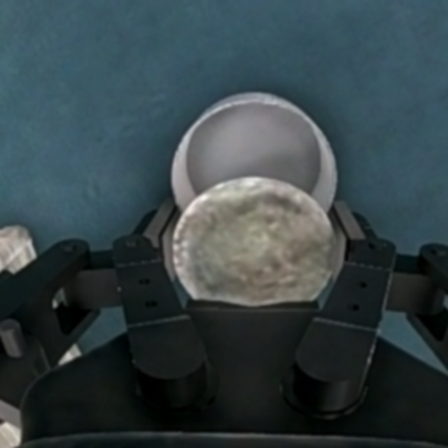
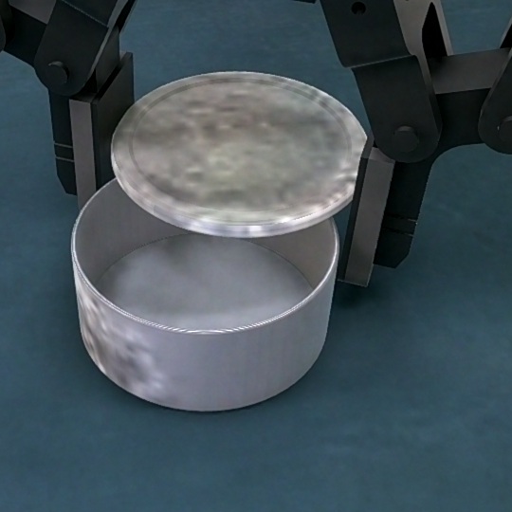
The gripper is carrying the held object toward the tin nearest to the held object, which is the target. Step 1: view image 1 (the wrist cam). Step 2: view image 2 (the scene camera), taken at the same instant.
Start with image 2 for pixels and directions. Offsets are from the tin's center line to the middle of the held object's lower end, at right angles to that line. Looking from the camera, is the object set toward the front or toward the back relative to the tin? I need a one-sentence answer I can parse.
It is set toward the back.

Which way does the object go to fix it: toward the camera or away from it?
Toward the camera, 25.2 mm.

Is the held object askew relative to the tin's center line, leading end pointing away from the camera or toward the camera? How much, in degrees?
Away, 1°

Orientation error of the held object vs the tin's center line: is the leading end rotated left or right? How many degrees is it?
Left, 1°

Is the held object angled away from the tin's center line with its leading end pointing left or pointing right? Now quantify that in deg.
Left, 1°

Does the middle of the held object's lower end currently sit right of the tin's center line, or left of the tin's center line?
Right
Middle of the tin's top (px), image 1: (254, 182)
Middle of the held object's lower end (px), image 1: (254, 254)
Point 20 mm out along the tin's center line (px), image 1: (254, 204)
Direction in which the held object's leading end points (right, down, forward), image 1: [0.02, -0.20, 0.98]
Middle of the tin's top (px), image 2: (203, 234)
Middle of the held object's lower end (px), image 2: (238, 152)
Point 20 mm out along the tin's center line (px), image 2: (204, 159)
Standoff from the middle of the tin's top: 3.1 mm
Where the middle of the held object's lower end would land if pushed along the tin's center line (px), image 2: (237, 163)
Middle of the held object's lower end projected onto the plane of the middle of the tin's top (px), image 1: (254, 250)
